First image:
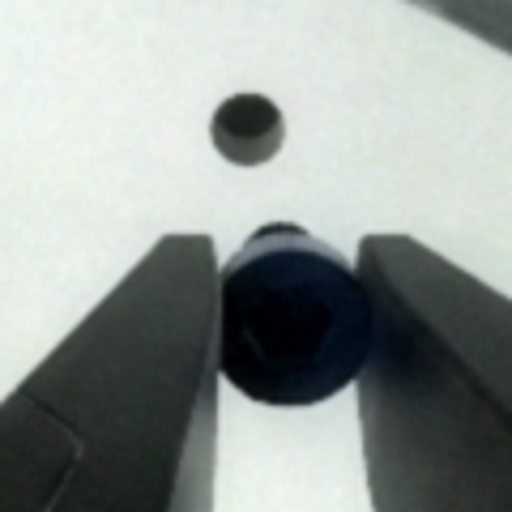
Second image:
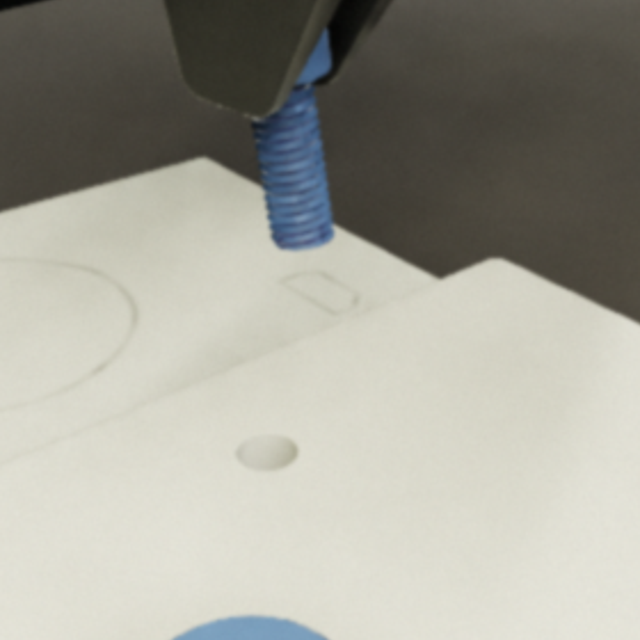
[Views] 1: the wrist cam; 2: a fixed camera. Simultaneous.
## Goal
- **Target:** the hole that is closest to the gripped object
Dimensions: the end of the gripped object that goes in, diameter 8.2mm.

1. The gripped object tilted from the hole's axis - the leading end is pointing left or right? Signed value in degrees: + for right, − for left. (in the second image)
7
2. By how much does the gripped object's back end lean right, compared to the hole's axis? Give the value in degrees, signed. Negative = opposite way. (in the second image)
-7
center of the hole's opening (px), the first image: [248, 129]
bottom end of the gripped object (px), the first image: [279, 262]
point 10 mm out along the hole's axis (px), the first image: [249, 149]
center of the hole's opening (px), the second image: [267, 451]
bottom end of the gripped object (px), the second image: [303, 237]
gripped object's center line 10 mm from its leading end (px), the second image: [291, 161]
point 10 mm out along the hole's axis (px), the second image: [264, 395]
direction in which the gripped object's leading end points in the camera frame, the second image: [0.11, 0.83, 0.55]
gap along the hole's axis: 34 mm
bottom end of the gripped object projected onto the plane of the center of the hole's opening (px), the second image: [307, 449]
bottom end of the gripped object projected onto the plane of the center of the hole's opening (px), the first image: [271, 171]
